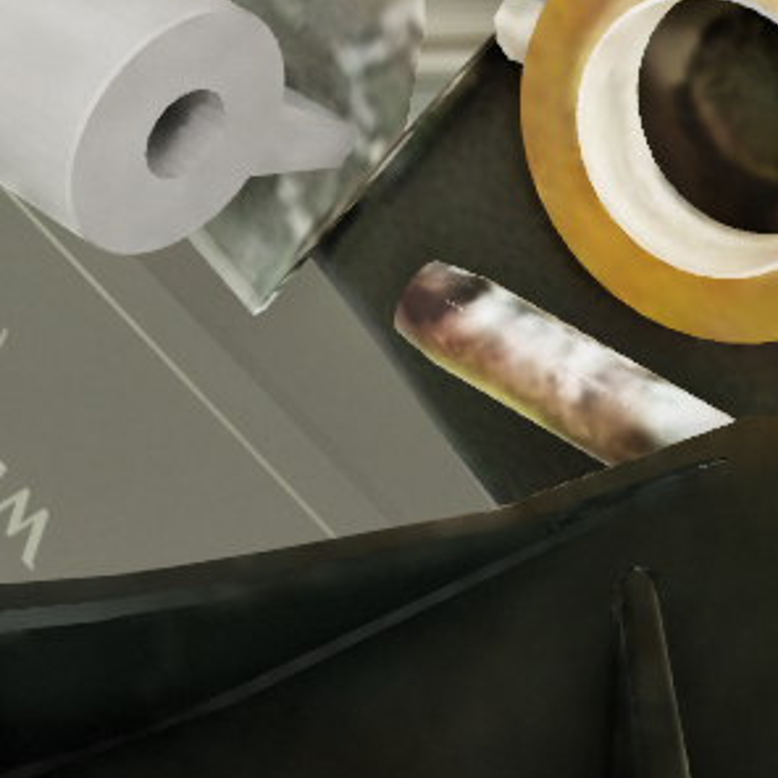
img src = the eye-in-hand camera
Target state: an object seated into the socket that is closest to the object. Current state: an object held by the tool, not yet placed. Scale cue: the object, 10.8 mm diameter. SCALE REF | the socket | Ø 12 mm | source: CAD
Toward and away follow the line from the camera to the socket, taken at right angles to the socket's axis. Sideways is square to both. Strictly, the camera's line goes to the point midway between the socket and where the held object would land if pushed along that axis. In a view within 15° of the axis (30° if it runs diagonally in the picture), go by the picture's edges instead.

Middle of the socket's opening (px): (186, 134)
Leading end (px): (420, 296)
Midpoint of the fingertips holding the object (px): (710, 472)
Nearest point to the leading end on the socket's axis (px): (416, 273)
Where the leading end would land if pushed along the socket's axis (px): (194, 158)
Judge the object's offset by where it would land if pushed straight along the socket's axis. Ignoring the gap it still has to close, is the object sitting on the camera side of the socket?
No
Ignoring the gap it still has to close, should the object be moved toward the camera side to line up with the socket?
Yes
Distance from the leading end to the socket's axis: 4.5 mm
